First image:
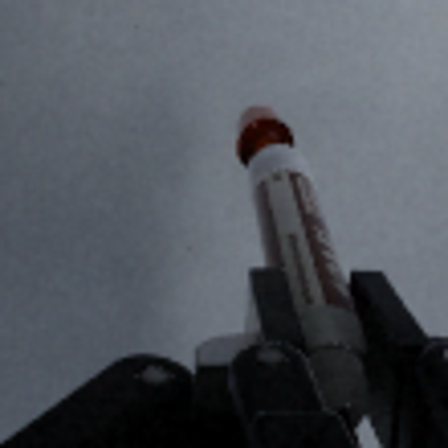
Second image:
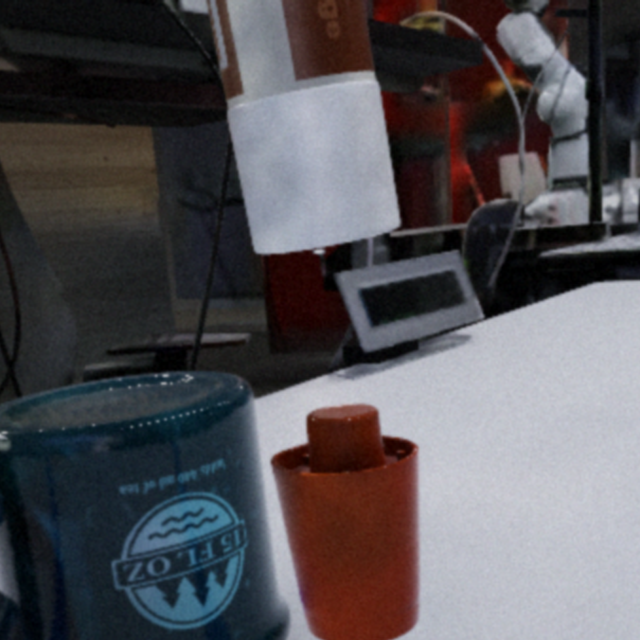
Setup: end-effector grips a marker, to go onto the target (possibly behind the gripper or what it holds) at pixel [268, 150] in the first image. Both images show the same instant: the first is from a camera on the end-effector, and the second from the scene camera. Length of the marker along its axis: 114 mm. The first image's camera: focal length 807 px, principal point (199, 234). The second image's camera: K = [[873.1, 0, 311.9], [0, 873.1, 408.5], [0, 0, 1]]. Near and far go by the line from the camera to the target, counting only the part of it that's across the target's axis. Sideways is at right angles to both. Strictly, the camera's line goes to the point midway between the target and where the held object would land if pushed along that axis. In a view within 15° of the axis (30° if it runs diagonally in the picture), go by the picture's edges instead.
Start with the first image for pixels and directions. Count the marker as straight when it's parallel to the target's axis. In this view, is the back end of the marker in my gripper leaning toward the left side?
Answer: Yes

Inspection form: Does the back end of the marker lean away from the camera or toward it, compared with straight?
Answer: The back end leans 5° away from the camera.
